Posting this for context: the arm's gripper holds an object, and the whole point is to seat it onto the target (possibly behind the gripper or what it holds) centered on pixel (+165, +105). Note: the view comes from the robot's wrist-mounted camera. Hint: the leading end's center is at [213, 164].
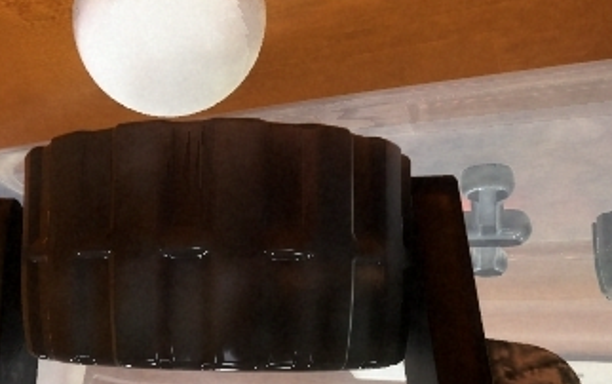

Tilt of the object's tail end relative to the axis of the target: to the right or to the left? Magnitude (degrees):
1 deg right

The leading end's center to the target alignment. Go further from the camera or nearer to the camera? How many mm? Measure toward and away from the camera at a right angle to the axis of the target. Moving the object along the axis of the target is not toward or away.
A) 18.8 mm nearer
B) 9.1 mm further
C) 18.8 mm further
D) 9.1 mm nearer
B

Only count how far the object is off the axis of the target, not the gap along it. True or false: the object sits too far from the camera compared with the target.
False

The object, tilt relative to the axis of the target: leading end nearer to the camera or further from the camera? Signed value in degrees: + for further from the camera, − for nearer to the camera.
-10

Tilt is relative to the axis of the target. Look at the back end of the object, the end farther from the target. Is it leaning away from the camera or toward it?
Away
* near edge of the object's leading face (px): [224, 112]
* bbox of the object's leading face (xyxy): [26, 113, 409, 195]
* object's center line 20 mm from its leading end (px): [212, 286]
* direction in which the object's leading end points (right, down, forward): [0.02, -0.99, 0.13]
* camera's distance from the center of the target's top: 13.3 cm
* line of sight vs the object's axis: 78 deg
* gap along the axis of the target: 15.3 mm
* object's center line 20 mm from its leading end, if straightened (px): [211, 283]
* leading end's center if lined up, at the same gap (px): [162, 182]
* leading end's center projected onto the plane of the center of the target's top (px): [214, 81]
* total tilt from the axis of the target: 10 deg
